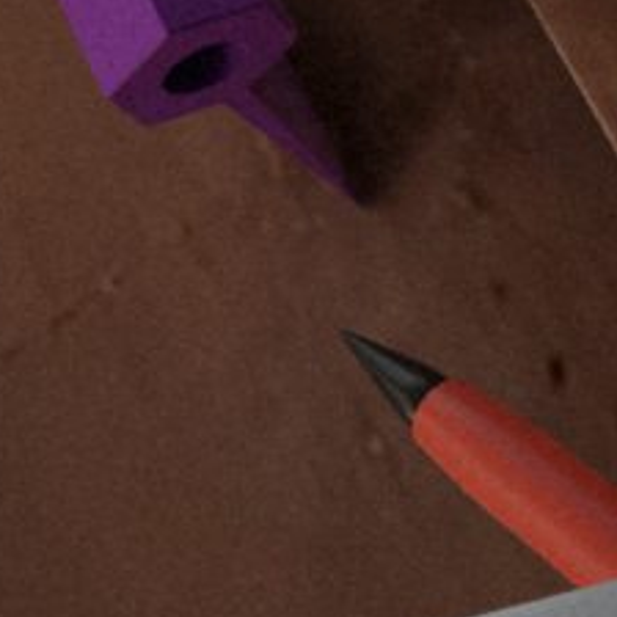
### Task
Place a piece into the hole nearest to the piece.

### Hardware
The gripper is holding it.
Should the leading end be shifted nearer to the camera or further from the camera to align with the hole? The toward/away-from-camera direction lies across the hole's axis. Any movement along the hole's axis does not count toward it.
nearer

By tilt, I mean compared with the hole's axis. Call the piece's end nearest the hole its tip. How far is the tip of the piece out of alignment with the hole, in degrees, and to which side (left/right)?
21 degrees, left

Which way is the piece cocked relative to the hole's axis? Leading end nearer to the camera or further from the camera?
further

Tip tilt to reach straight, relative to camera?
18° toward the camera.

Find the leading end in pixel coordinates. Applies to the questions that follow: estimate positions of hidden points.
[341, 332]

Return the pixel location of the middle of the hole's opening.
[205, 68]

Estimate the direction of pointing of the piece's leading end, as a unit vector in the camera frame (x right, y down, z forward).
[-0.66, -0.47, 0.59]

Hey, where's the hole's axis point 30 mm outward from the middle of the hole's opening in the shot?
[328, 315]

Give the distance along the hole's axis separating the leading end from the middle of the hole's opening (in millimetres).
31.7

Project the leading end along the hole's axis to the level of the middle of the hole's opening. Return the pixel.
[211, 71]
